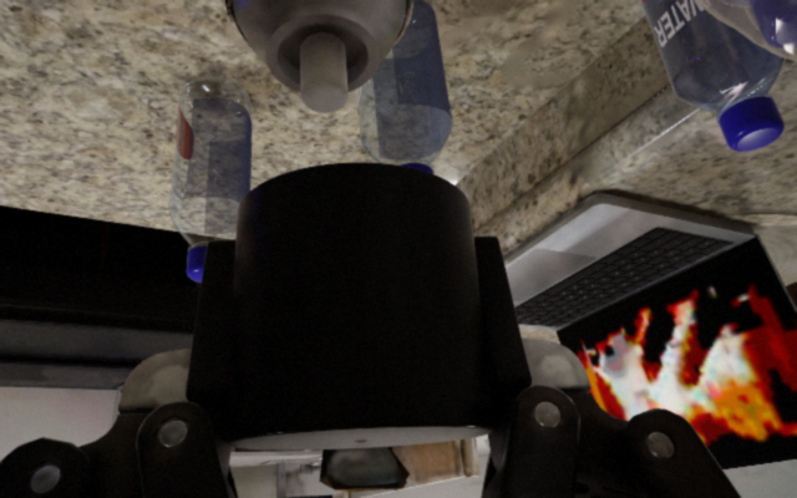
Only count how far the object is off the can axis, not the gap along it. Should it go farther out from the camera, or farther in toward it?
Farther out from the camera, 3.1 mm.
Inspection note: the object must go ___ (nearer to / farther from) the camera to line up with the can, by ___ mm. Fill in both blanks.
Farther from, 3.1 mm
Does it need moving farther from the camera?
Yes.
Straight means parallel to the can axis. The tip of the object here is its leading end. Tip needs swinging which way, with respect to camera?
Away from the camera.
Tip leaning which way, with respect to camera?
Toward the camera.
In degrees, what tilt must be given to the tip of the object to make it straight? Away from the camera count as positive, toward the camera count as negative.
+4°
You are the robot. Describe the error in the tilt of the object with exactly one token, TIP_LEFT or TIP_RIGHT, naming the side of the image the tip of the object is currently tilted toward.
TIP_RIGHT
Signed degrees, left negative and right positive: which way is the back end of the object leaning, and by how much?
-2°
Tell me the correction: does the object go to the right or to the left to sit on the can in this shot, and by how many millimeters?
To the left, 5.8 millimeters
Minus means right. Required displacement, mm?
5.8 mm
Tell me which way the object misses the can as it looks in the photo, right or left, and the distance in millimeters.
Right, 5.8 millimeters
